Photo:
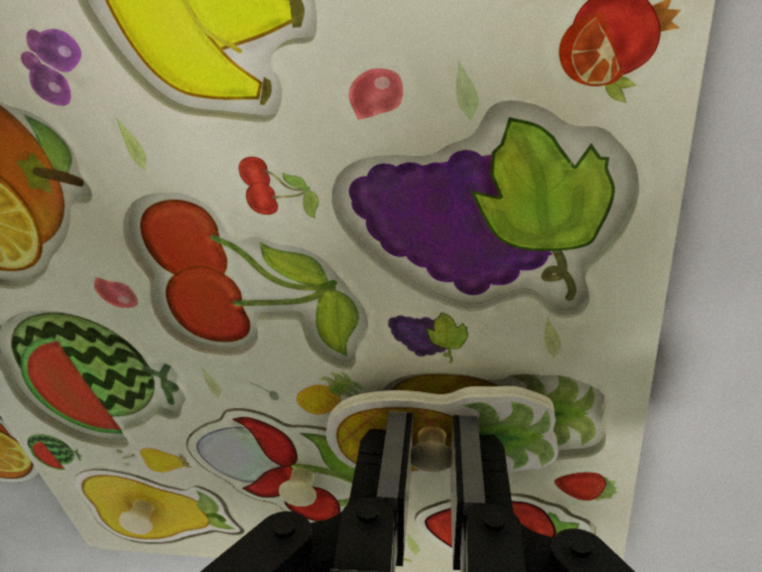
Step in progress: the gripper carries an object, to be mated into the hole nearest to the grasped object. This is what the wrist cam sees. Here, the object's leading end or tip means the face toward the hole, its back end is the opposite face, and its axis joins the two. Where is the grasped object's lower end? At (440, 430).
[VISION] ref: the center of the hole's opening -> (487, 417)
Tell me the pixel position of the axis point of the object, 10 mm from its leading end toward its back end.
(439, 459)
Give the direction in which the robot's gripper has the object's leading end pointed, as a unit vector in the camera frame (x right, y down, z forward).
[0.08, -0.67, 0.74]
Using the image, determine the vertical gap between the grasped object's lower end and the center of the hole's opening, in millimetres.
7.3 mm
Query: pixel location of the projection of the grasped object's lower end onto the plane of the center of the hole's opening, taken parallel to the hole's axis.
(442, 411)
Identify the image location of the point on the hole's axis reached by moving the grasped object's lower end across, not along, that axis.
(486, 436)
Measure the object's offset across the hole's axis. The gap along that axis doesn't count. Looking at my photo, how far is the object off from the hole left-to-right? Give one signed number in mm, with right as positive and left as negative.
-13.8 mm
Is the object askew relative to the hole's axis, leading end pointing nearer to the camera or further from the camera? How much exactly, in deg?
nearer, 2 deg
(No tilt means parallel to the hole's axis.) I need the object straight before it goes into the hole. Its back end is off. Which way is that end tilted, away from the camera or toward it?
Away from the camera.
